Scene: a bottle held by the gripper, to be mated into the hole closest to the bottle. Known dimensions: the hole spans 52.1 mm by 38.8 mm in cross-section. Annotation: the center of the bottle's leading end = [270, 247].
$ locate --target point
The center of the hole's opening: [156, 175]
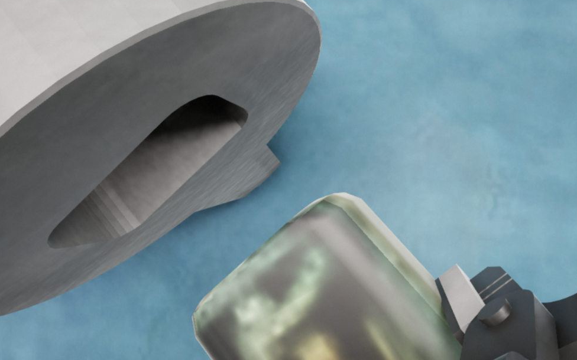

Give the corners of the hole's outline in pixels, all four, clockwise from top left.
[28, 253], [198, 86], [256, 114], [127, 237]
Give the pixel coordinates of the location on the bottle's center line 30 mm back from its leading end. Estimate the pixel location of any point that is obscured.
[354, 350]
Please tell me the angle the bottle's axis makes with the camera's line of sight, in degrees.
84°
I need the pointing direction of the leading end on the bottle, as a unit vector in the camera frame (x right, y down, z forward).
[-0.64, -0.74, 0.17]
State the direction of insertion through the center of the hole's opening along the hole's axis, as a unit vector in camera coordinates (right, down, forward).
[-0.65, -0.74, 0.17]
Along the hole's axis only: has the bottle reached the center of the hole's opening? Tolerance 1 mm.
No
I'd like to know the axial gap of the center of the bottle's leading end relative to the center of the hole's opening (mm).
31.8 mm
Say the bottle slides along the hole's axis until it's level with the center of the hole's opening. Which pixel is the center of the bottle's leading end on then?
[187, 148]
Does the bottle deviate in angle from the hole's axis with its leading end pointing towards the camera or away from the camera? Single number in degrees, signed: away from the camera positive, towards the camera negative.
0
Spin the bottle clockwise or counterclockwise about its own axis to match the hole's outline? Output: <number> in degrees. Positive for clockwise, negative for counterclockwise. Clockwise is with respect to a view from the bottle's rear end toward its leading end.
1
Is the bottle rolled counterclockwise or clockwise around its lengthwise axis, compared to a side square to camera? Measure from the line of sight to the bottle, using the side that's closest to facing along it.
Counterclockwise
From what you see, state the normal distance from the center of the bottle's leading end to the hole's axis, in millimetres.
10.2 mm
